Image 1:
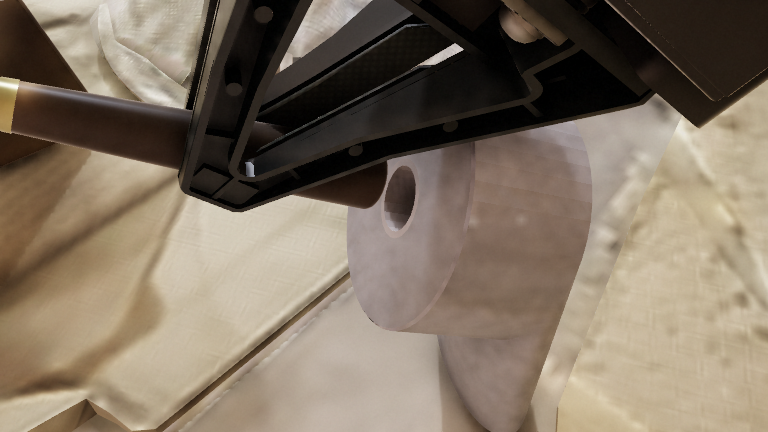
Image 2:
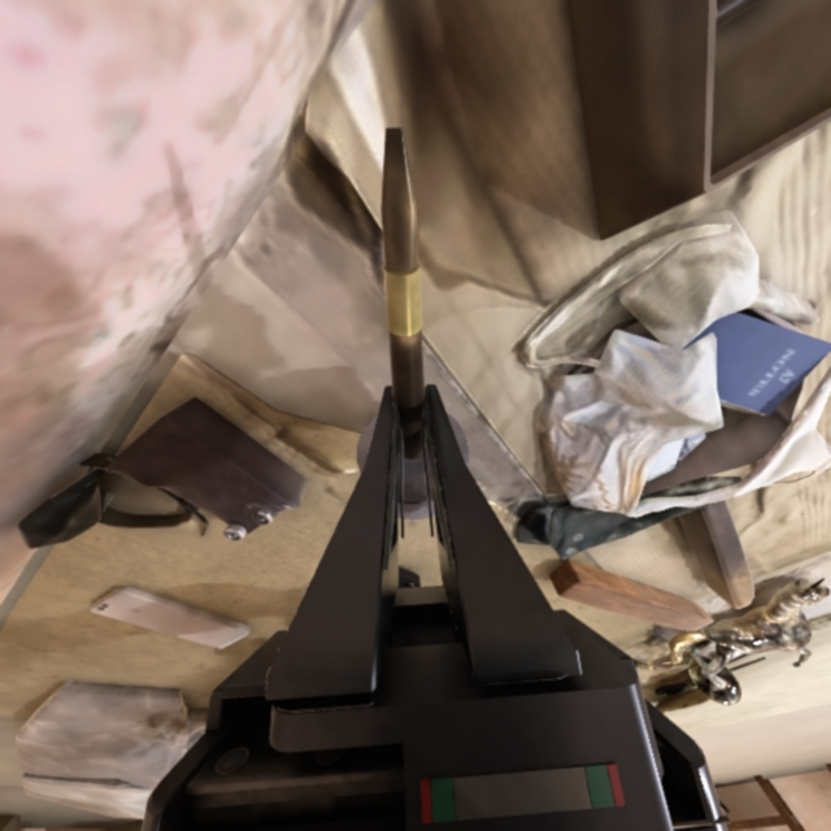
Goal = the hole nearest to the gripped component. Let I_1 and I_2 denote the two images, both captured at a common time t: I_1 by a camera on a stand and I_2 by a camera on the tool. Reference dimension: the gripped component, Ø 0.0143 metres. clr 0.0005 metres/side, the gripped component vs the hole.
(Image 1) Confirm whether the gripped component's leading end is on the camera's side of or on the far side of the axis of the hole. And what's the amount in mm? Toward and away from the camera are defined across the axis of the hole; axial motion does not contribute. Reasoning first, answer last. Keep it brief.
Image 1: leading end at (375, 178), hole at (399, 198)
Image 2: leading end at (411, 447), hole at (412, 446)
Let g be the gap along the axis, d the offset away from image 1's camera, and s the offset downward in image 1
s ≈ -3.5 mm
In image 1 it looks 5.8 mm out along the axis: 0.89 g + 0.45 d + 0.01 s = 5.8
In image 2 it looks -0.6 mm across the axis (right is positive): 0.73 d - 0.68 s = -0.6
Solving: g = 8.6 mm, d = -4.1 mm
So: Camera's side, 4.1 mm
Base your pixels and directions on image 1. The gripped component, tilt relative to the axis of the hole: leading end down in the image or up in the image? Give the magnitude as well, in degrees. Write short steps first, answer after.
Leading end at (375, 178)
50 mm back along its center line: (138, 131)
If it were straight, that would be at (137, 134)
The difference has a component of 3.1 px up in the image
At about 5.32 px/mm, that's 3.1 / 5.32 = 0.6 mm
Its rear end leans asin(0.6 / 50) = 1° that way, so its leading end points down in the image
So: Down, 1 deg
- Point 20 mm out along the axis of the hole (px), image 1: (318, 184)
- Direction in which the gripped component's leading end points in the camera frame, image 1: [0.89, 0.15, 0.43]
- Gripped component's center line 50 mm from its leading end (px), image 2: (407, 377)
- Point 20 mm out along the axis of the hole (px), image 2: (411, 426)
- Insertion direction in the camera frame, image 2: [0.02, 0.58, 0.81]
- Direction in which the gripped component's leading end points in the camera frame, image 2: [0.02, 0.58, 0.82]
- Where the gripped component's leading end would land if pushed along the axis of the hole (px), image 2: (412, 455)
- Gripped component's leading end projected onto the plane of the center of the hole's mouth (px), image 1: (410, 184)
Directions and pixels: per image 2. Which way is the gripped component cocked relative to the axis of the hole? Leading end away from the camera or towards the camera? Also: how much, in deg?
Away, 1 deg
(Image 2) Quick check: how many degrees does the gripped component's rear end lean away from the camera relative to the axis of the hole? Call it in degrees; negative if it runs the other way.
-1
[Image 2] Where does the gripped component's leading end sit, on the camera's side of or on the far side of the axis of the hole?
Camera's side
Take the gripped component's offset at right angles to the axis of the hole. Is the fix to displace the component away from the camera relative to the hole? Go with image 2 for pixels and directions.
Yes
